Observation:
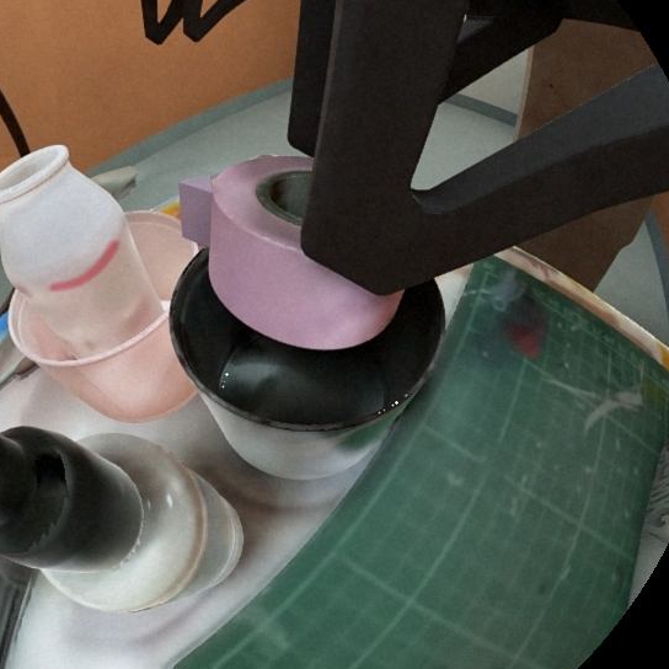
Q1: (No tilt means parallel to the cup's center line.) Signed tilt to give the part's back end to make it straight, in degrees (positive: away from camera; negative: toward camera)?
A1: -7.8°
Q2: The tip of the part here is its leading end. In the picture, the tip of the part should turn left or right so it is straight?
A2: right
